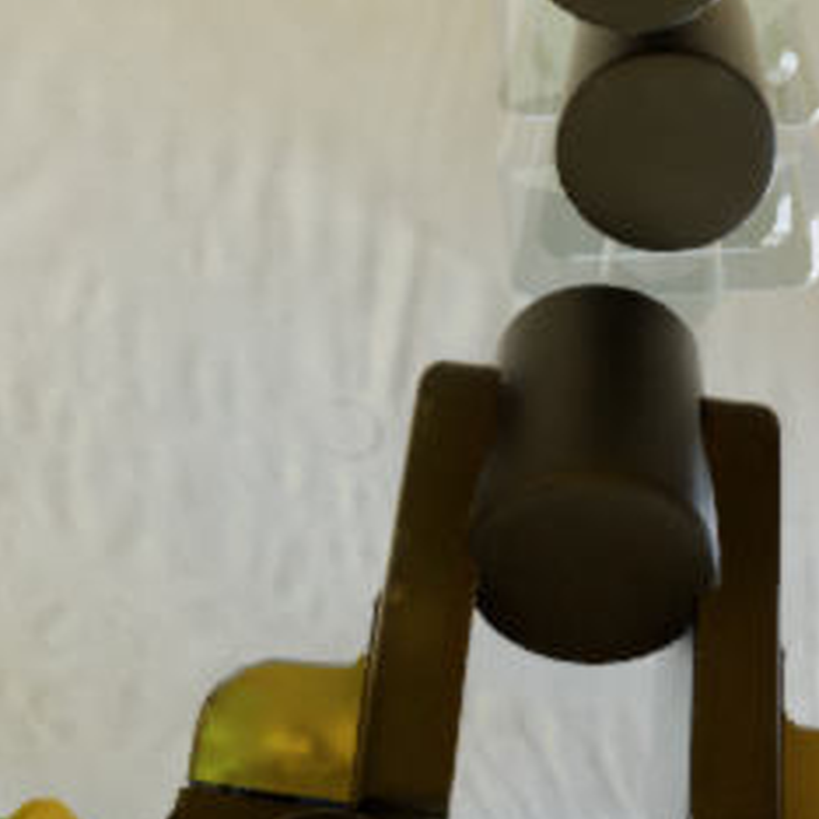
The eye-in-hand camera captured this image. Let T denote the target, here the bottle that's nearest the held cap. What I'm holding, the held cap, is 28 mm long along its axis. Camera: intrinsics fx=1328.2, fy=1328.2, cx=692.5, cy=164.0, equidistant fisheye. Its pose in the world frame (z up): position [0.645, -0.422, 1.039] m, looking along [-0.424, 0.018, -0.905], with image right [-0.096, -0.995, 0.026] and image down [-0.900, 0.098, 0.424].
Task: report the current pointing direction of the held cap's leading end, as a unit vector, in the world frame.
[-0.02, 0.01, -1.00]

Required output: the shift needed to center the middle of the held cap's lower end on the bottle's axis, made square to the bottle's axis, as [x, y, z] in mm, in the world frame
[-1.7, -5.8, 0.0]

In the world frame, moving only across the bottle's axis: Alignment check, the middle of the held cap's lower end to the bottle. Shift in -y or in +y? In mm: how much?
-y, 5.8 mm

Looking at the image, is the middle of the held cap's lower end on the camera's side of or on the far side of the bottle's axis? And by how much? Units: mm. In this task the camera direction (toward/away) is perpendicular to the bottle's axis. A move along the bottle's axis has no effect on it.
Camera's side, 0.8 mm

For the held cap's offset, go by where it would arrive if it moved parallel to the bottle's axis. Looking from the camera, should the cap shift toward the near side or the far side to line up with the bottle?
Far side

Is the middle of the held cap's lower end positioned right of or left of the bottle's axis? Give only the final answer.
Left

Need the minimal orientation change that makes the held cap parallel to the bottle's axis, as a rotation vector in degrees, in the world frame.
[-1, -1, 0]
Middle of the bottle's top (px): (662, 284)
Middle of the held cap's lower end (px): (598, 376)
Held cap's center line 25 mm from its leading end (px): (590, 557)
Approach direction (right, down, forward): [-0.03, -0.42, 0.91]
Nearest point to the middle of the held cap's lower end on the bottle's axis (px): (663, 385)
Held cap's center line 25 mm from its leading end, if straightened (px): (587, 561)
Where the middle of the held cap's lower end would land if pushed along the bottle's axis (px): (604, 275)
